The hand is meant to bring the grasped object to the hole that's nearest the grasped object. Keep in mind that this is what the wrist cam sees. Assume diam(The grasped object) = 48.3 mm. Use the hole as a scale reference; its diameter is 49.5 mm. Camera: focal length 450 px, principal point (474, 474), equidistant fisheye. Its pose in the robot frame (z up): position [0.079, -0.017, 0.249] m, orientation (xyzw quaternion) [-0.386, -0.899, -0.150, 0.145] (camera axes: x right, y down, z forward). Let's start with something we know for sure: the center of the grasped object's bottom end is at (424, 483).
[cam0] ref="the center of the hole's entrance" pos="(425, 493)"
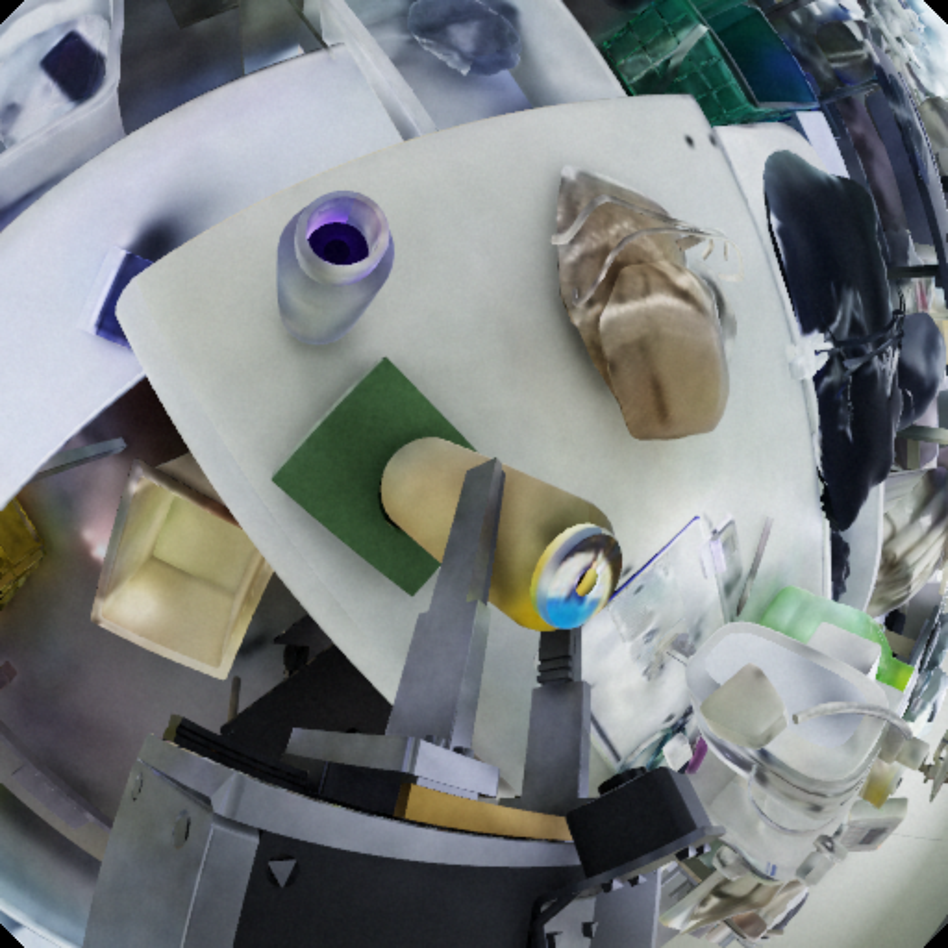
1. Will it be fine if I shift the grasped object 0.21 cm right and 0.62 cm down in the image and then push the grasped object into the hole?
No. Swing the grasped object's rear end 8 degrees left and 5 degrees up in the image, pivoting on its leading end. Then make that move, and slide it straight in.
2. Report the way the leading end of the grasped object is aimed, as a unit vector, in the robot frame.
[0.04, -0.17, -0.98]
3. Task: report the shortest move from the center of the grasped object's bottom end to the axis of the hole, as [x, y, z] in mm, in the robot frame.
[2.9, 5.9, 0.0]
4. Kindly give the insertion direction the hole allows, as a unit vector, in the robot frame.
[0.00, 0.00, -1.00]
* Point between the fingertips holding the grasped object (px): (528, 518)
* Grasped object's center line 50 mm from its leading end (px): (475, 515)
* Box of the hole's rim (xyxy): [378, 445, 470, 539]
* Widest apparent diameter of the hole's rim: 96 px
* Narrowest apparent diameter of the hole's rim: 90 px
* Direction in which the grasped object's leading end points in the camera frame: [-0.51, -0.24, 0.83]
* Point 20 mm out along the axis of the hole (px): (437, 502)
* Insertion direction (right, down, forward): [-0.38, -0.16, 0.91]
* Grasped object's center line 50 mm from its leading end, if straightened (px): (458, 506)
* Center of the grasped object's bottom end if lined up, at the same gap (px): (428, 495)
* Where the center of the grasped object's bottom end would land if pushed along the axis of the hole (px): (421, 482)
